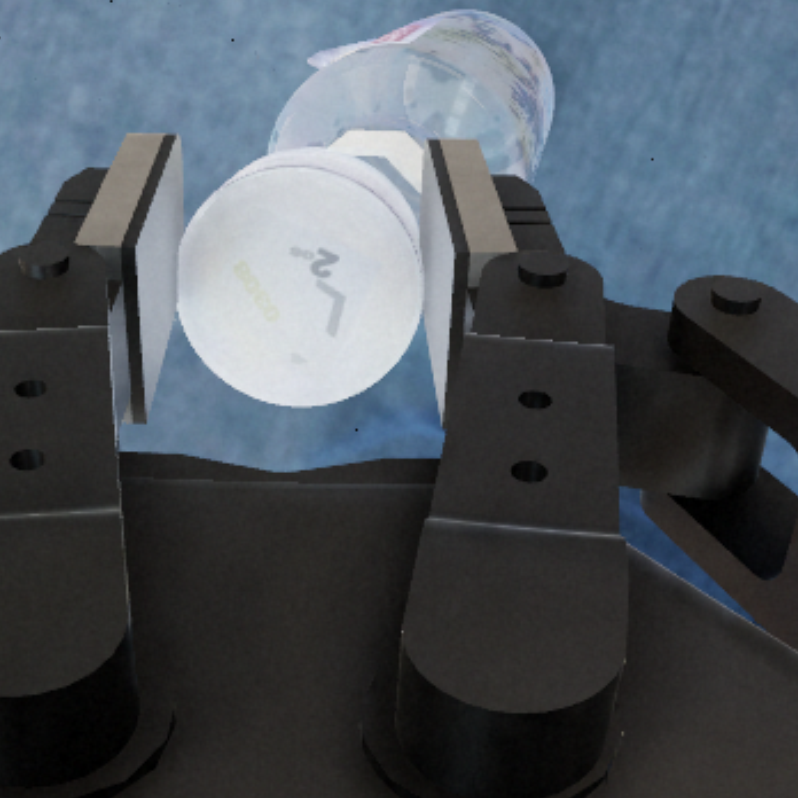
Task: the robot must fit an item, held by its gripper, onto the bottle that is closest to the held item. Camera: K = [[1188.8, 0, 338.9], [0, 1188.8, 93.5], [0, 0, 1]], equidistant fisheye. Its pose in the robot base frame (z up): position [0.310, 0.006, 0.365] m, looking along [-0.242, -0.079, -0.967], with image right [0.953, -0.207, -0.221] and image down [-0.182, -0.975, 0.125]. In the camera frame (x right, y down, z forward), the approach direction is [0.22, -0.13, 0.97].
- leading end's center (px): (311, 257)
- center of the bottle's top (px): (357, 218)
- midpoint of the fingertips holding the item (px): (300, 223)
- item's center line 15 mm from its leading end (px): (301, 279)
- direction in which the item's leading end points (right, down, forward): [0.07, -0.06, 1.00]
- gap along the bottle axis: 36.9 mm
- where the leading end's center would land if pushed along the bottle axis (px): (362, 204)
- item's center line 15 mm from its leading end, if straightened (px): (284, 285)
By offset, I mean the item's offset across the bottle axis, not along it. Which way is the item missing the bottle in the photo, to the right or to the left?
It's missing it to the right.
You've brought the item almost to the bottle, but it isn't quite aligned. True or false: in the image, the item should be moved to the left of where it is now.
True
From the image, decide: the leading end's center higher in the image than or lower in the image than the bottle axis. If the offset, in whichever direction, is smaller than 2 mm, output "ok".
higher
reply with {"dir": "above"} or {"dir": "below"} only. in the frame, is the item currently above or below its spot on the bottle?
{"dir": "above"}
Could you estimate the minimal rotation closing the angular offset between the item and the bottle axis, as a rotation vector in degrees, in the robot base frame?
[2, -10, 0]
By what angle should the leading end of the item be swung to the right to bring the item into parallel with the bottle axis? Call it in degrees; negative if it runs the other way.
8.9
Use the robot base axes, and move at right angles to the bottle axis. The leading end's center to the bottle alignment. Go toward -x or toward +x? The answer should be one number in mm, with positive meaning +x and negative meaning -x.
-1.4
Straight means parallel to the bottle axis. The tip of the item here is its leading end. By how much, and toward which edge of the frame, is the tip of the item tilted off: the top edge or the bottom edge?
3.8° toward the bottom edge
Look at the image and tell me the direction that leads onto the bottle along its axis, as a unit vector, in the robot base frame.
[0.00, 0.00, -1.00]
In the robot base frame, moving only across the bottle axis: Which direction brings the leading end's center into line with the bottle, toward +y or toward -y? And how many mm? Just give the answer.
2.4 mm -y
